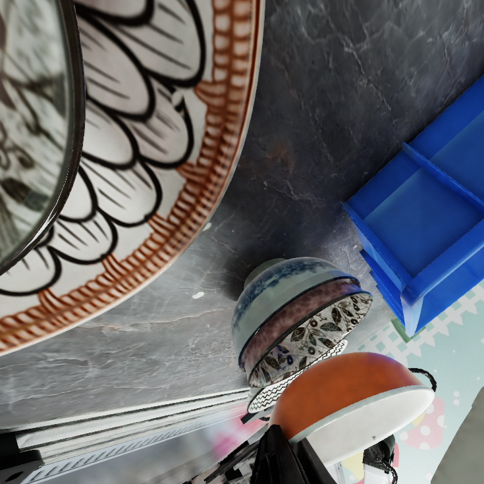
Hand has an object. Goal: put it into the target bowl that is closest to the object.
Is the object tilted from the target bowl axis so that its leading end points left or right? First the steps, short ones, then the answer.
Leading end at (328, 373)
50 mm back along its center line: (356, 437)
If it were straight, that would be at (369, 430)
The difference has a component of 14.0 px left
At about 1.48 px/mm, that's 14.0 / 1.48 = 9.5 mm
Its rear end leans asin(9.5 / 50) = 11° that way, so its leading end points right
Answer: right
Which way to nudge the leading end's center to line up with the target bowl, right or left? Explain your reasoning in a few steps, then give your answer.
Leading end at (328, 373), target bowl at (315, 343)
Gap along the axis ≈ 26.0 mm
Pushed straight in, it lands at (309, 347)
Its miss has a component of 7.7 px left
Scale that way ≈ 1.26 px/mm
Offset = 7.7 / 1.26 = 6.1 mm
Answer: right
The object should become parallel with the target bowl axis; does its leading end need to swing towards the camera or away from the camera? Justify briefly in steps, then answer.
If it were straight, the object would be seen about 83° from end-on
It's seen about 65° from end-on
Its rear end leans 83 - 65 = 18° towards the camera, so its leading end points away from the camera
Answer: towards
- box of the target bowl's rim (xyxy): [252, 294, 370, 386]
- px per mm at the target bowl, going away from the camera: 0.3
